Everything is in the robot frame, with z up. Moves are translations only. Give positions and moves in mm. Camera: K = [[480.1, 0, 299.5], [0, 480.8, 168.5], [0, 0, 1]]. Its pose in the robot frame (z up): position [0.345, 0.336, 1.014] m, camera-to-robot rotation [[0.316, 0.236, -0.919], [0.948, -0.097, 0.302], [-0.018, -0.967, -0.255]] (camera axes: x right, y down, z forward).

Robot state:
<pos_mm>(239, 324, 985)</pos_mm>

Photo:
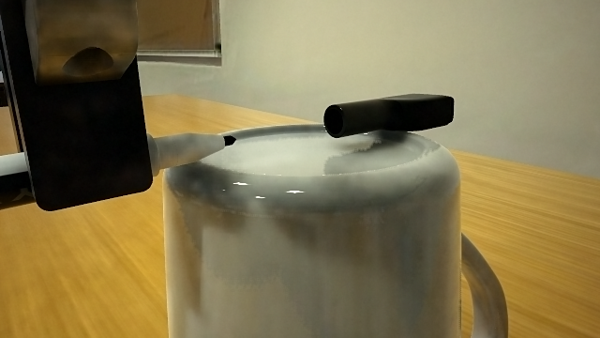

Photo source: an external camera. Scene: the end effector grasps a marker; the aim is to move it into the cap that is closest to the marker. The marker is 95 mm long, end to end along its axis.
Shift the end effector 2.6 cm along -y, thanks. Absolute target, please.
(239, 298, 985)
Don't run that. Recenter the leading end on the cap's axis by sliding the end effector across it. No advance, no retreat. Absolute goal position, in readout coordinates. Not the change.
(237, 323, 985)
